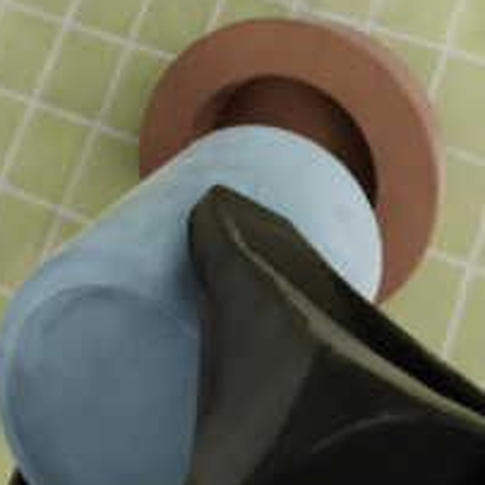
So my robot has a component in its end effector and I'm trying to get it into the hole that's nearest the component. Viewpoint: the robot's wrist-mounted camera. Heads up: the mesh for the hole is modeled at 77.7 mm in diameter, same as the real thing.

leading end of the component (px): (257,245)
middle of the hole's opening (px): (272,177)
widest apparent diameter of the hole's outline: 209 px
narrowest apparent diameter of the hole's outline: 186 px
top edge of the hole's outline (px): (272,74)
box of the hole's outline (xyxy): [182, 75, 375, 277]
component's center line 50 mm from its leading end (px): (191,322)
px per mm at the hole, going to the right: 2.5
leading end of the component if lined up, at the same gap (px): (233,208)
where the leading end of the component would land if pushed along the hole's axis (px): (293,208)
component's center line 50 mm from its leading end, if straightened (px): (176,330)
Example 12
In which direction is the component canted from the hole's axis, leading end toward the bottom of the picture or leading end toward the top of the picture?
down
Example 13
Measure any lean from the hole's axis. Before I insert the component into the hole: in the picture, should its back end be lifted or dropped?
Dropped
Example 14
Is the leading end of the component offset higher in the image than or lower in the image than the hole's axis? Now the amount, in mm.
lower, 11 mm
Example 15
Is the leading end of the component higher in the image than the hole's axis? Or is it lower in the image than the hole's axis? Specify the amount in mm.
lower, 11 mm
